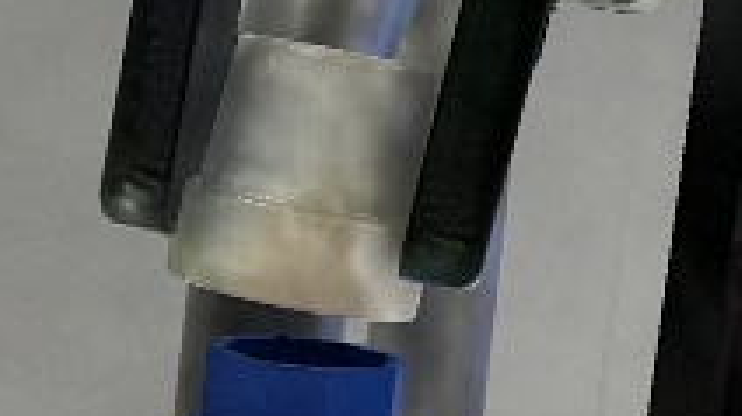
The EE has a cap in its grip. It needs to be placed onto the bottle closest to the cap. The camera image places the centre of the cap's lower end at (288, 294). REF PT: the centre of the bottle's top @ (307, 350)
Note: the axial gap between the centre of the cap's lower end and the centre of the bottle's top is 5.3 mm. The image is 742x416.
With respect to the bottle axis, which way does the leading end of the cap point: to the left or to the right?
Left

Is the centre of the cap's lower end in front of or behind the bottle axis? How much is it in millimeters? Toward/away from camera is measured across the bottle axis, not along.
Unclear from this view: somewhere between 5.0 mm in front and 5.0 mm behind. A closer look or another angle would help.
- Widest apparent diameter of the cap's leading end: 256 px
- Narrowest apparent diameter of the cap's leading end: 32 px
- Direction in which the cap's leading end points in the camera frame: [-0.19, 0.95, 0.24]
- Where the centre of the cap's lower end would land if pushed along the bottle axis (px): (283, 348)
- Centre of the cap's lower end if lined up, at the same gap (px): (312, 296)
